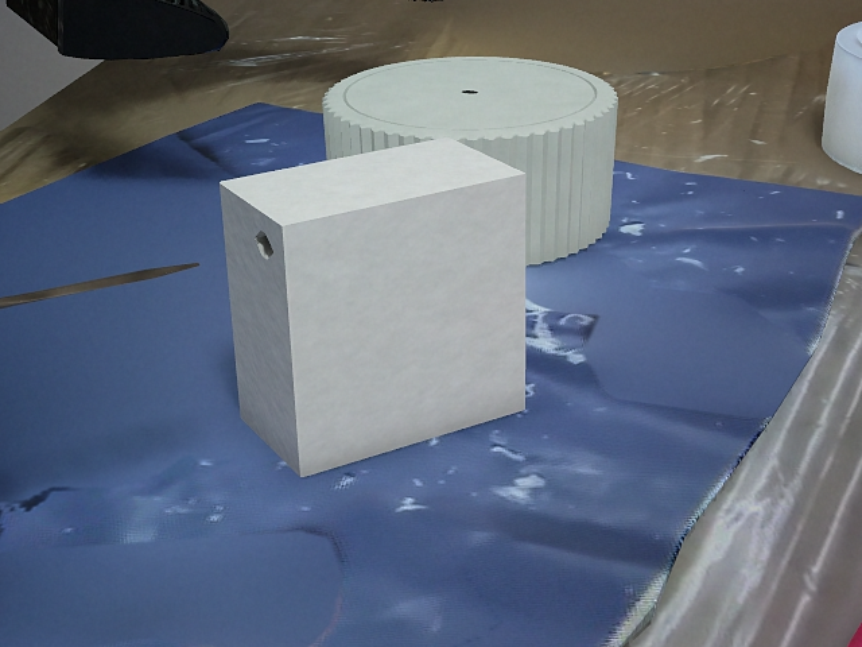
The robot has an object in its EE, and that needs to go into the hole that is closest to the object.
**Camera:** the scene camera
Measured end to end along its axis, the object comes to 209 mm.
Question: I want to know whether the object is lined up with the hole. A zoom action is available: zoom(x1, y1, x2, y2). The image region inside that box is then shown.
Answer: zoom(0, 60, 340, 400)
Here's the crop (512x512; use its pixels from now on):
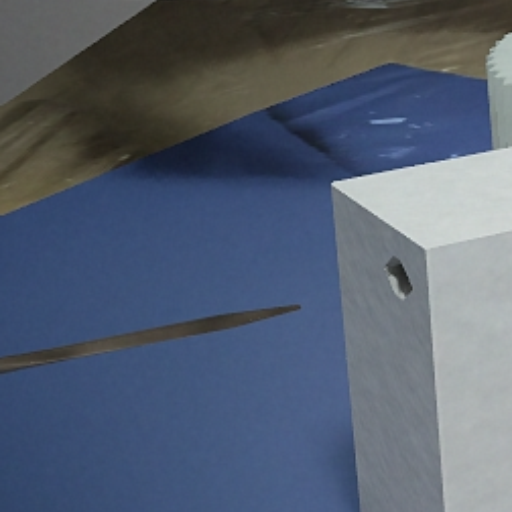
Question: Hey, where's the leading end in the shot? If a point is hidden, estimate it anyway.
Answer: (299, 306)
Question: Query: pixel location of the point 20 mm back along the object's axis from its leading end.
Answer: (151, 336)
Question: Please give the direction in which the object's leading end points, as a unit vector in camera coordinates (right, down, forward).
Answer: [0.84, -0.20, 0.50]
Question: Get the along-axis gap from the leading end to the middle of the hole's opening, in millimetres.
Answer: 17.0 mm
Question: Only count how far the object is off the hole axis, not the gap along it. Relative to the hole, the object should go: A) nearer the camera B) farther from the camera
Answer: B
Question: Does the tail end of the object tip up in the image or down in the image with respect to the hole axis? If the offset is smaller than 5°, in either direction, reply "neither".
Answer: neither
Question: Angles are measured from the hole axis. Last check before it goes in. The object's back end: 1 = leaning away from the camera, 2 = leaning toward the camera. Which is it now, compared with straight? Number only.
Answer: 2
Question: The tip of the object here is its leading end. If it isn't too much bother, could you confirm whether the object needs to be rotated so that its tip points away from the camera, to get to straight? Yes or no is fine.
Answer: No
